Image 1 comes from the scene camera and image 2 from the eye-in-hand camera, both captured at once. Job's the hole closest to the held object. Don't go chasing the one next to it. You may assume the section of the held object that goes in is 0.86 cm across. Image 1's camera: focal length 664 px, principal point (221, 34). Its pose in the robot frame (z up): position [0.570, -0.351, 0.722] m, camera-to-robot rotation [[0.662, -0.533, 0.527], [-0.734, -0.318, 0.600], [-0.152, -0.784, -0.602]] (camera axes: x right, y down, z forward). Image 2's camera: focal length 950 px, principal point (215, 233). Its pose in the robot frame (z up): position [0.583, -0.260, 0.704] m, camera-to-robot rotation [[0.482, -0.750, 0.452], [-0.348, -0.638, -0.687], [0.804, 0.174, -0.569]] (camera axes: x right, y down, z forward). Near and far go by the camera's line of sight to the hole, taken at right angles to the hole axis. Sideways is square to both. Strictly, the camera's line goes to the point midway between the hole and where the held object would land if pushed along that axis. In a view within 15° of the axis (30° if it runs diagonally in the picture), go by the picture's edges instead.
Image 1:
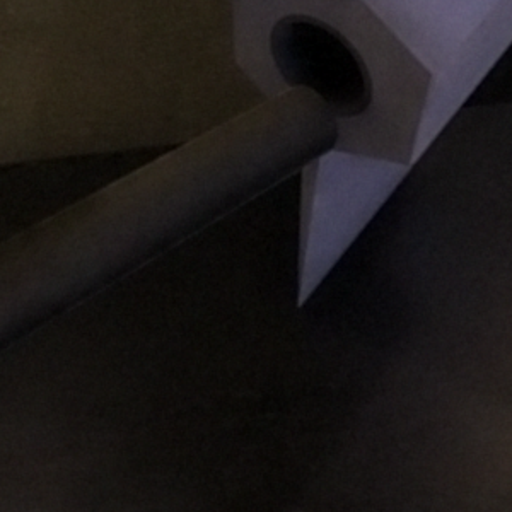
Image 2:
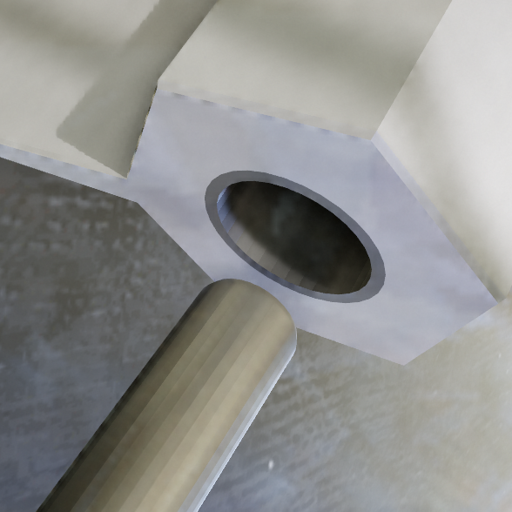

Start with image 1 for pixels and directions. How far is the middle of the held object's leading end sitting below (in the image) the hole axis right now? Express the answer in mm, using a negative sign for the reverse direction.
3.9

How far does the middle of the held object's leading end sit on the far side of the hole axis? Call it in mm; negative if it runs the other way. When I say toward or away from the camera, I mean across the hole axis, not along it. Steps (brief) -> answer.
Image 1: leading end at (316, 115), hole at (318, 67)
Image 2: leading end at (251, 315), hole at (292, 240)
Let g be the gap along the axis, d the offset away from image 1's camera, and s the offset downward in image 1
s ≈ 3.9 mm
In image 1 it looks 4.2 mm out along the axis: 0.81 g + 0.59 d - 0.02 s = 4.2
In image 2 it looks 0.3 mm across the axis (right is positive): -1.0 d + 0.02 s = 0.3
Solving: g = 5.4 mm, d = -0.2 mm
So: -0.2

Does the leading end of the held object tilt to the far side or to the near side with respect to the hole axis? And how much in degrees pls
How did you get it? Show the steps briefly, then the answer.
If it were straight, the held object would be seen about 57° from end-on
It's seen about 60° from end-on
Its back end leans 60 - 57 = 3° to the far side, so its leading end points to the near side
So: 3 degrees to the near side

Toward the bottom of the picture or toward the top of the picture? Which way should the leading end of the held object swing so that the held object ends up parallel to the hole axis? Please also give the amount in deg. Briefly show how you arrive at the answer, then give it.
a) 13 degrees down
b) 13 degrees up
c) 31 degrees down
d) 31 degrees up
Leading end at (316, 115)
30 mm back along its center line: (85, 247)
If it were straight, that would be at (129, 306)
The difference has a component of 72.6 px toward the top of the picture
At about 10.53 px/mm, that's 72.6 / 10.53 = 6.9 mm
Its back end leans asin(6.9 / 30) = 13° that way, so its leading end points toward the bottom of the picture
So: b

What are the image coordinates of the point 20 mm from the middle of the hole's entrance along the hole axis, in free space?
(209, 171)

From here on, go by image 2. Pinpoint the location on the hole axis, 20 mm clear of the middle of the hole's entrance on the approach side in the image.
(158, 465)

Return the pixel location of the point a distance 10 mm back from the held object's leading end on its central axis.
(188, 409)

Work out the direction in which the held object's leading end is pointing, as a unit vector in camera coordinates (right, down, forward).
[0.47, -0.61, 0.64]

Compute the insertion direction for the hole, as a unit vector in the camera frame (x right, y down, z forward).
[0.48, -0.75, 0.45]

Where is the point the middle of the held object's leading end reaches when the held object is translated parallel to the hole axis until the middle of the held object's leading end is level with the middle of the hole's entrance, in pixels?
(282, 262)

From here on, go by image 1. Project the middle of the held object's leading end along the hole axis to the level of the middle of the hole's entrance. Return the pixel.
(342, 89)

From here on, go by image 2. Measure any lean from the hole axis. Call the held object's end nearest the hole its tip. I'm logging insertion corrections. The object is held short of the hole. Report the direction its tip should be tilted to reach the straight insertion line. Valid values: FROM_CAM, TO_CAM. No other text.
TO_CAM

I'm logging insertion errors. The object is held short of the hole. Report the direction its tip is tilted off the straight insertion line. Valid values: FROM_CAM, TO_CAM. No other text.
FROM_CAM

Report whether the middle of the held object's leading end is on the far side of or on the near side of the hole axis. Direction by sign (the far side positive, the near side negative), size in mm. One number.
3.9
